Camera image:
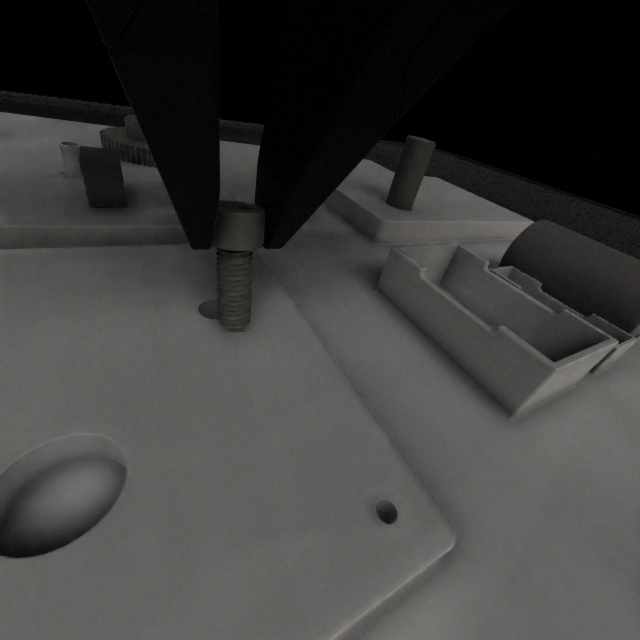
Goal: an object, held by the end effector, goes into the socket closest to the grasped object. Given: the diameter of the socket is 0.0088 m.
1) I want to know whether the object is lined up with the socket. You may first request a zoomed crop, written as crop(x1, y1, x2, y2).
crop(110, 140, 340, 370)
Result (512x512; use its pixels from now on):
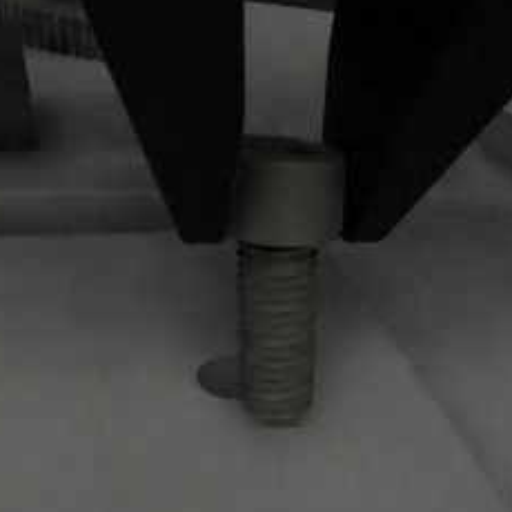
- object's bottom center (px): (276, 401)
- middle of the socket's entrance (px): (235, 375)
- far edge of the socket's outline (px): (237, 354)
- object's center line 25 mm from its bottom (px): (278, 181)
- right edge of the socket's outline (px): (273, 376)
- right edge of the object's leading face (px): (313, 401)
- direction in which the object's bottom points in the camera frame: [-0.14, 0.87, 0.47]
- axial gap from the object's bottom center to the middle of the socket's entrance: 2.3 mm
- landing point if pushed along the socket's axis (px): (275, 416)
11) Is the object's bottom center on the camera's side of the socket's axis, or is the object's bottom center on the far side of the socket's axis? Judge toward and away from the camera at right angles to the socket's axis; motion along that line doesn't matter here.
camera's side
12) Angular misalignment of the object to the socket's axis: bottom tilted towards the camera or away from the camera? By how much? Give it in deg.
towards, 9°
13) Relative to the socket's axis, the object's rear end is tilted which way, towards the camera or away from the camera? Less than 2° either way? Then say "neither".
away
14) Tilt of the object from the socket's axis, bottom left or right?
right
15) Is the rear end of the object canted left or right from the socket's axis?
left
